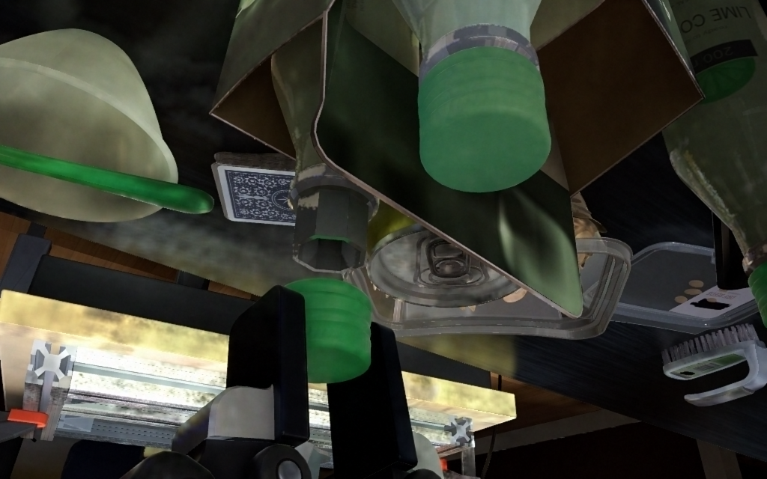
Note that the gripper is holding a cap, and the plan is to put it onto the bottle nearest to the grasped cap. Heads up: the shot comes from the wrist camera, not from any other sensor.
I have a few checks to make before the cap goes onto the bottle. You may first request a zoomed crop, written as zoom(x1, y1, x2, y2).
zoom(220, 200, 460, 440)
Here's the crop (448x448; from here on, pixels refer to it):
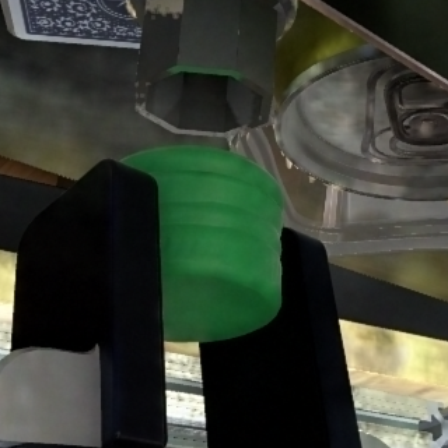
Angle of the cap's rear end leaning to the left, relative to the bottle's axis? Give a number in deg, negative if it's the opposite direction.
-2
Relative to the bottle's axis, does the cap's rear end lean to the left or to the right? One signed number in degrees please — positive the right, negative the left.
2
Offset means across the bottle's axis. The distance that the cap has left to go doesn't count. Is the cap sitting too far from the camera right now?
Yes
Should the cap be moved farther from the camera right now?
No
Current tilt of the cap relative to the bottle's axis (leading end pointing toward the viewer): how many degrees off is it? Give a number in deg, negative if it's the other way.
-3
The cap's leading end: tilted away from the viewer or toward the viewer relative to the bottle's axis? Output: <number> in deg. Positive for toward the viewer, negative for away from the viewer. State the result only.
-3
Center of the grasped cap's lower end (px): (189, 186)
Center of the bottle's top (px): (203, 103)
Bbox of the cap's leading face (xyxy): [96, 139, 281, 227]
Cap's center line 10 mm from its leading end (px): (185, 253)
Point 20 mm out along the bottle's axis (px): (191, 233)
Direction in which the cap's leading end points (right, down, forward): [-0.01, -0.83, 0.56]
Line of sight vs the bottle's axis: 60 degrees
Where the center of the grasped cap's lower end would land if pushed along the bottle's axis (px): (196, 111)
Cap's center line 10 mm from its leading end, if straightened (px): (183, 254)
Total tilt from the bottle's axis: 3 degrees
